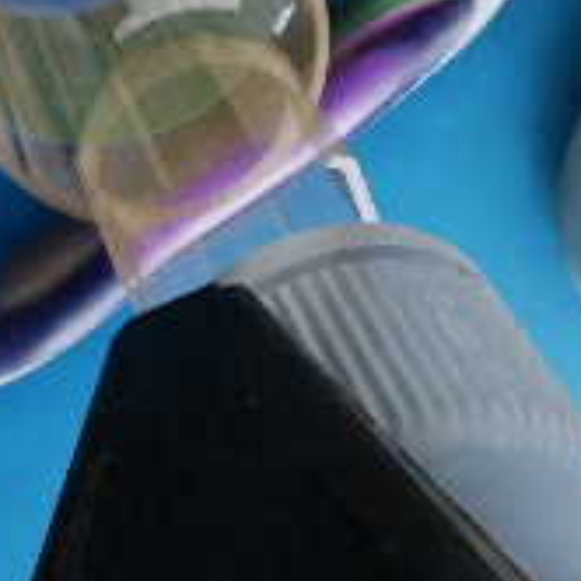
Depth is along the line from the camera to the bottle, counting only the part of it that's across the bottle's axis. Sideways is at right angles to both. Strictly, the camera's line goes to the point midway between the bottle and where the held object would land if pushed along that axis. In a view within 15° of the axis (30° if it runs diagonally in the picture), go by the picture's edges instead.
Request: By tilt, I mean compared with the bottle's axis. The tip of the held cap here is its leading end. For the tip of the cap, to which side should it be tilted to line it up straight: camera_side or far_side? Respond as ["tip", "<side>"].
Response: ["tip", "camera_side"]
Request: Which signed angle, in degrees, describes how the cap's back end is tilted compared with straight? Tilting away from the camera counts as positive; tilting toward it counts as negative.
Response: -3°
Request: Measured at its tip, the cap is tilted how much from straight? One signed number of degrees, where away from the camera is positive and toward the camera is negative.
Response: +3°
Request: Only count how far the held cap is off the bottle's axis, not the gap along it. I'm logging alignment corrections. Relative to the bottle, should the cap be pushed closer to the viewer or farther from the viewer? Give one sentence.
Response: It should be pushed farther from the viewer.
